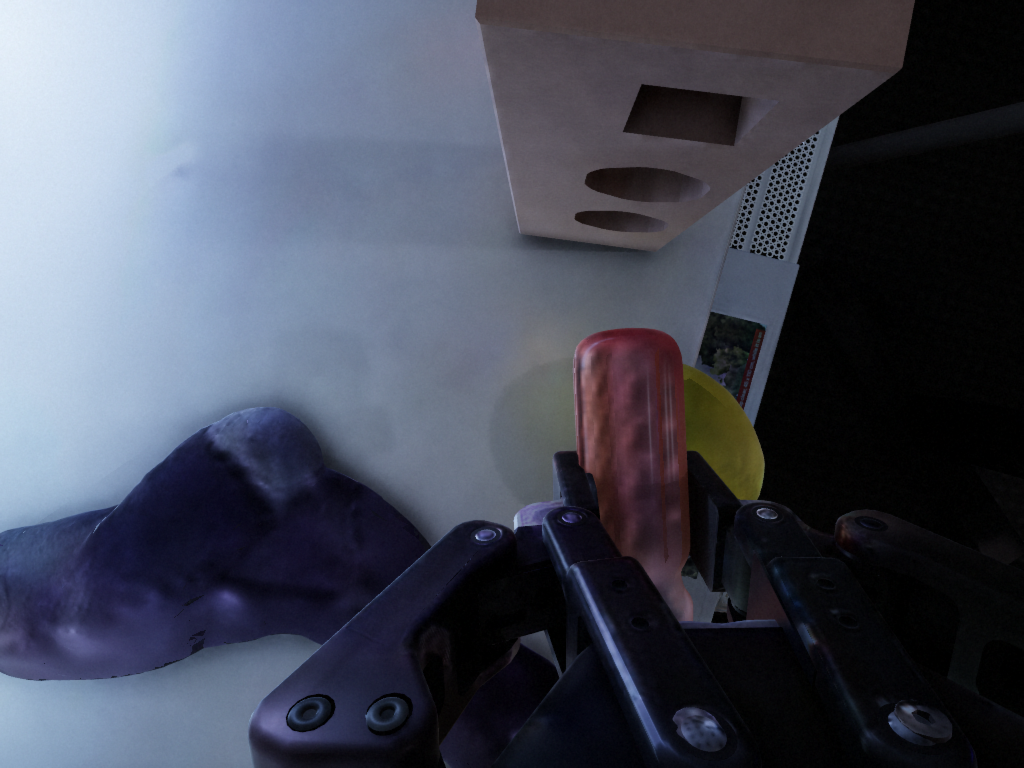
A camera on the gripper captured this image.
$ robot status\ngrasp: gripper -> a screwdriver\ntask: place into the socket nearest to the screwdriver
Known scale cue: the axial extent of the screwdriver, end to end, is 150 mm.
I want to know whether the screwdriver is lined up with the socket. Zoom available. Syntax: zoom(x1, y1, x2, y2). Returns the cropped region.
zoom(270, 50, 850, 630)
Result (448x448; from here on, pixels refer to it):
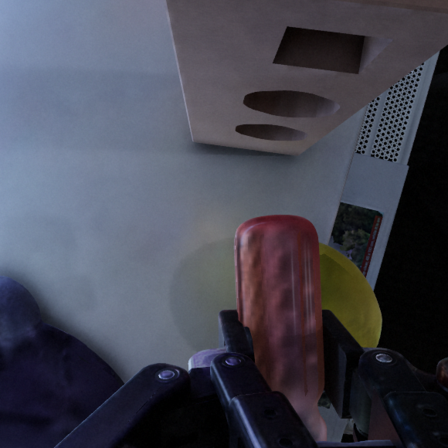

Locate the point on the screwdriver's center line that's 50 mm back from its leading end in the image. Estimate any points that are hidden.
(280, 359)

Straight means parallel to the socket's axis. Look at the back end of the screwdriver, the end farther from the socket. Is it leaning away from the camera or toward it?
Toward it

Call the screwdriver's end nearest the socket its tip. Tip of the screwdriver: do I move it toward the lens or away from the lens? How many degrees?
Toward the lens, 2°

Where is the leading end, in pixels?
(273, 215)

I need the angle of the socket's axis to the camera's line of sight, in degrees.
75°

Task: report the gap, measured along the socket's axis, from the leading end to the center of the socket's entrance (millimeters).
39 mm

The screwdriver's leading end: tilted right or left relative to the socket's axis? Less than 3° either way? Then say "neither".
left

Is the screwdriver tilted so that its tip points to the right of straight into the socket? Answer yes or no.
no

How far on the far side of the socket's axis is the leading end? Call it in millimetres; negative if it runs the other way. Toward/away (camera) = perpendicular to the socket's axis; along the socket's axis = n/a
-8

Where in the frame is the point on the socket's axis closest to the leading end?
(272, 215)

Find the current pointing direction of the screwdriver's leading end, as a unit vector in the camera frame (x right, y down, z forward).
[-0.05, -1.00, -0.01]

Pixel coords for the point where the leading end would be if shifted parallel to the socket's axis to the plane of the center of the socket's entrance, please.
(291, 99)

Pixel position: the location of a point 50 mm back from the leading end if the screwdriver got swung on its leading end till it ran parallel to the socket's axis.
(252, 355)

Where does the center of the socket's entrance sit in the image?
(289, 105)
